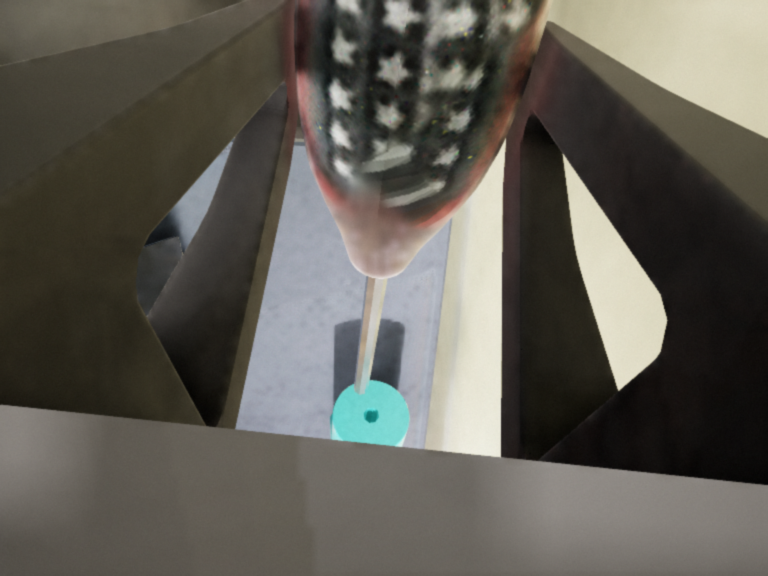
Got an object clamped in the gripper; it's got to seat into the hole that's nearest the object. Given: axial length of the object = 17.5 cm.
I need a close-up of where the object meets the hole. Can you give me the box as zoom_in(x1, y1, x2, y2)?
zoom_in(300, 350, 410, 460)
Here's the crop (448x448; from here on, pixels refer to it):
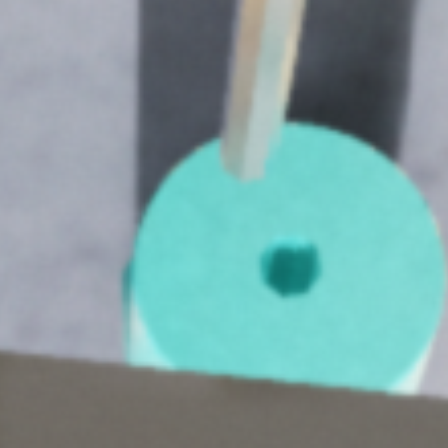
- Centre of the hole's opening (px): (290, 265)
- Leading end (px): (247, 158)
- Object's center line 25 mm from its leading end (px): (264, 46)
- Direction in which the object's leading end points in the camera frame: [-0.09, 0.51, 0.85]
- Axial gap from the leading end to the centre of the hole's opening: 26.8 mm
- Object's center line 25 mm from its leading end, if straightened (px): (263, 26)
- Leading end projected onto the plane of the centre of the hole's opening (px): (233, 273)
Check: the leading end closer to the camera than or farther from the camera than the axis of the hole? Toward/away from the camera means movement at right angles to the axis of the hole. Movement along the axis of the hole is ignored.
Closer
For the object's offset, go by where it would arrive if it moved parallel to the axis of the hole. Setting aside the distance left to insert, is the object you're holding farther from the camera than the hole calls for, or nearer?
Nearer
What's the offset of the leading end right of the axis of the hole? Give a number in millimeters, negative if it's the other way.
-5.4
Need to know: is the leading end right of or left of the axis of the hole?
Left
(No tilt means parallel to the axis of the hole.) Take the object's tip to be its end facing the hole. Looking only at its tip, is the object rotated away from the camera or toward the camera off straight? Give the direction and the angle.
Away from the camera, 3.8°
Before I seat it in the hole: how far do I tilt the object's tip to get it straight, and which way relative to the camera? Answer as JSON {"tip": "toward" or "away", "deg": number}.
{"tip": "toward", "deg": 3.8}
